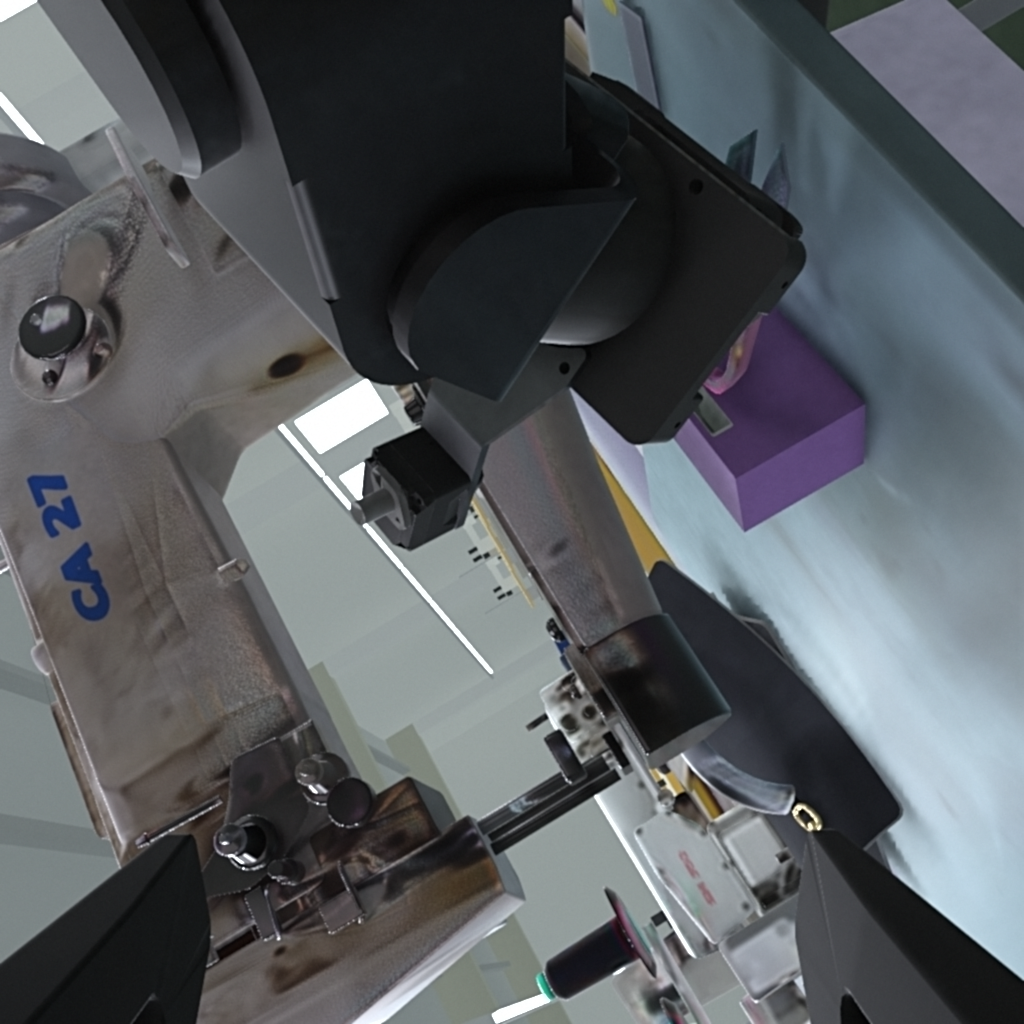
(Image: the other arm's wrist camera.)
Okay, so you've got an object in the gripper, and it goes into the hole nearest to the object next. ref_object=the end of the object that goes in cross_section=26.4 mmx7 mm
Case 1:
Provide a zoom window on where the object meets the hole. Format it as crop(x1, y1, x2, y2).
crop(660, 340, 780, 460)
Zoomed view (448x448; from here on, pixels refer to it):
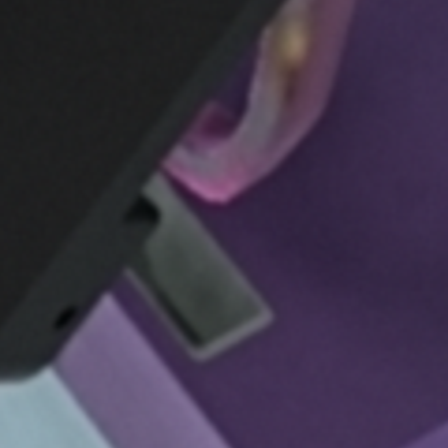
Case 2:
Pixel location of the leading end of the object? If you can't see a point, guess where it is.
x=185, y=150
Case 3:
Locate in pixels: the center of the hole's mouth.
x=158, y=241
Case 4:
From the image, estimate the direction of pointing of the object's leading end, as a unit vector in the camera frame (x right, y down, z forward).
[-0.01, 0.60, 0.80]
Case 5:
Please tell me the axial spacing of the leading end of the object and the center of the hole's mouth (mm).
9.8 mm
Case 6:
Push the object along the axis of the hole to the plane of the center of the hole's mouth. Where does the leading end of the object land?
x=195, y=206
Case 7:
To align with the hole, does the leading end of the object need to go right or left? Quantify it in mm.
Left, 4.3 mm
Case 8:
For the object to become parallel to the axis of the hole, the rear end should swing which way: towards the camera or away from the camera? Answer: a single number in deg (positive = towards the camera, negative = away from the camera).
5
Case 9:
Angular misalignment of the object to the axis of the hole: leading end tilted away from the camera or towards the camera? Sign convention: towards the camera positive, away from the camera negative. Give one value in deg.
5
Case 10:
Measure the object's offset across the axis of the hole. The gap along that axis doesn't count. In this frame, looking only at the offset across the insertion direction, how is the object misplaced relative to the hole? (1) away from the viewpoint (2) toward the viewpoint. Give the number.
1
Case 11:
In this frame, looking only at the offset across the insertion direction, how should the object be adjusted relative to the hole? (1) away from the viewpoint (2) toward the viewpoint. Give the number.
2
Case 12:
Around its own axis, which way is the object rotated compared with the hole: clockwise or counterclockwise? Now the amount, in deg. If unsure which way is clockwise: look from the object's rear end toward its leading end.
Counterclockwise, 13°
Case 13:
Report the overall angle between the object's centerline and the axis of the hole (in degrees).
17°
